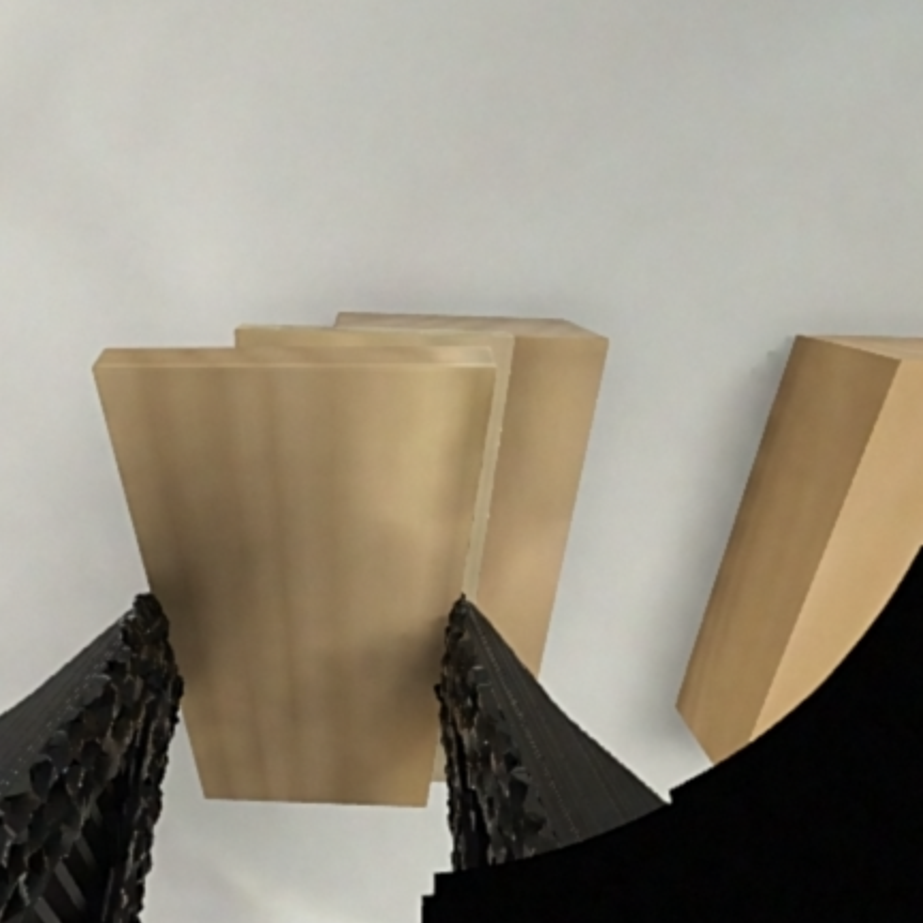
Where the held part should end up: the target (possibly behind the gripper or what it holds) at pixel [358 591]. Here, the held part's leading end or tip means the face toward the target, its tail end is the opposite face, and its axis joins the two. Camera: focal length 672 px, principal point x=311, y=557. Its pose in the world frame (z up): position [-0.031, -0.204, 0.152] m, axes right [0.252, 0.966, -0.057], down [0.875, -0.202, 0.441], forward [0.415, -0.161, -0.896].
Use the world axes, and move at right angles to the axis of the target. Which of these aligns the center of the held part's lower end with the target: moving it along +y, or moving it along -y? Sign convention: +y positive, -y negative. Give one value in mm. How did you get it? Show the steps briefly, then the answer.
Move right ≈ 8.9 mm, along [0.28, 0.96, 0.00]
Move farther from the camera ≈ 4.4 mm, along [0.96, -0.28, 0.00]
y: 8.9 × 0.96 + 4.4 × -0.28 = 7.3 mm
Final answer: 7.3
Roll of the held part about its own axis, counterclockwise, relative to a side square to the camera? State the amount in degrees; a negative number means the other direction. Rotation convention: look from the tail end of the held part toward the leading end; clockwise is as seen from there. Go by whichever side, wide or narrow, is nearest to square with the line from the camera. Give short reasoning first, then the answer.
Across its leading end, its midline runs from x=170, y=620 to x=449, y=626
Square to the camera, that would run from x=168, y=612 to x=447, y=635
So it's rolled about 5° counterclockwise
Final answer: 5
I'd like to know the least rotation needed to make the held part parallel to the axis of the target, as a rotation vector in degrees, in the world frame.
[-4, -15, 0]
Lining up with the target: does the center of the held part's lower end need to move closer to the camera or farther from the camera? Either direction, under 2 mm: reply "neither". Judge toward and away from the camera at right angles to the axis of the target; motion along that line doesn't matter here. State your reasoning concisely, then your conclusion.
Leading end at x=308, y=623, target at x=358, y=591
Gap along the axis ≈ 20.0 mm
Pushed straight on, it lands at x=314, y=569
Its miss has a component of 19.5 px closer to the camera
Scale that way ≈ 4.46 px/mm
Offset = 19.5 / 4.46 = 4.4 mm
Final answer: farther
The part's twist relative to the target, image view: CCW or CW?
CCW
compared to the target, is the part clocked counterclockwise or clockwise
counterclockwise
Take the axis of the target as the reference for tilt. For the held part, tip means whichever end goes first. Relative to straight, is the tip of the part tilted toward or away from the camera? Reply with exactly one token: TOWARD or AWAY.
TOWARD
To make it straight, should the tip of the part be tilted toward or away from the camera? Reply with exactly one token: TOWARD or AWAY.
AWAY
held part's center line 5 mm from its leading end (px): x=306, y=646
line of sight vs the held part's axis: 47 degrees
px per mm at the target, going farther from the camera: 4.4
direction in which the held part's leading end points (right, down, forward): [0.06, -0.66, 0.75]
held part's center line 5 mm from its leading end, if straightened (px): x=306, y=640
